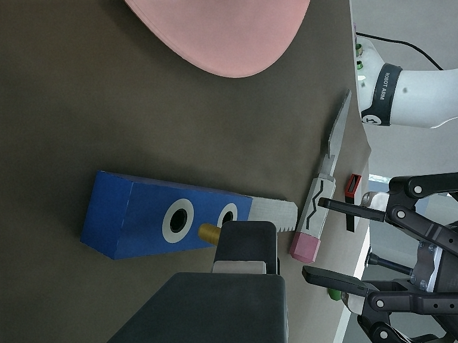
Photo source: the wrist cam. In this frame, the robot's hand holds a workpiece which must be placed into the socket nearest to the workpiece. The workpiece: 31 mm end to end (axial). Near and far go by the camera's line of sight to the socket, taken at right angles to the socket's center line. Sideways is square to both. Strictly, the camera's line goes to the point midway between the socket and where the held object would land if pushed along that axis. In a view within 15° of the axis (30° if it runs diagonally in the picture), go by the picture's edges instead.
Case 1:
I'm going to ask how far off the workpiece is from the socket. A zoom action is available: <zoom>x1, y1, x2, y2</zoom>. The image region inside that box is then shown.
<zoom>140, 170, 240, 270</zoom>
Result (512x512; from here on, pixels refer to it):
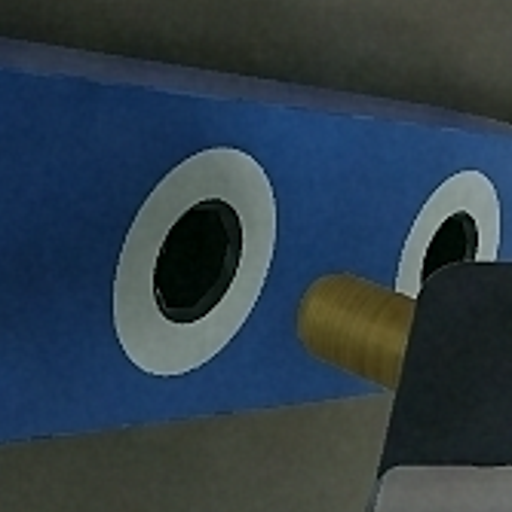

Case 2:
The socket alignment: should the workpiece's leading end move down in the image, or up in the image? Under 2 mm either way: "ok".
ok

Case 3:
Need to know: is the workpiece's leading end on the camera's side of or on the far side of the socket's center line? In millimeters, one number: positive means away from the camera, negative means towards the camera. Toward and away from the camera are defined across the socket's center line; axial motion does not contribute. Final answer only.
6.3

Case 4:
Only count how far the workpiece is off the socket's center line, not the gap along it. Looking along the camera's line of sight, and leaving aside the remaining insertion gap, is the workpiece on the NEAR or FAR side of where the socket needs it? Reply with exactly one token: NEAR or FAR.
FAR

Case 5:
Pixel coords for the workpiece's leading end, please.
(316, 308)

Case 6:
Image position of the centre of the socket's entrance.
(199, 260)

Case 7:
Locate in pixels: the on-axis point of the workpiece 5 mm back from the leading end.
(360, 326)

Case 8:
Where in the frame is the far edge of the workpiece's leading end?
(337, 316)

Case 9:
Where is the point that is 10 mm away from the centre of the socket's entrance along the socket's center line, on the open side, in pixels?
(285, 293)

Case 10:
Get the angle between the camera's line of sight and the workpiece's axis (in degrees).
56.7 deg

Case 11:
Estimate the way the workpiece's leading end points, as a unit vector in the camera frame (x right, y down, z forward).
[-0.82, -0.22, 0.53]

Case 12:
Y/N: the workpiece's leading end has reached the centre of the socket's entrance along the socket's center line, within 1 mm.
no

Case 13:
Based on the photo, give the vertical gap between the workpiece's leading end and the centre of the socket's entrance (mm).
9.4 mm

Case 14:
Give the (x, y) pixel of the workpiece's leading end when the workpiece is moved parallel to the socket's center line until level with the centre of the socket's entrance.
(237, 277)

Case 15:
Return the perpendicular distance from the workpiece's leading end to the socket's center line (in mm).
6.3 mm
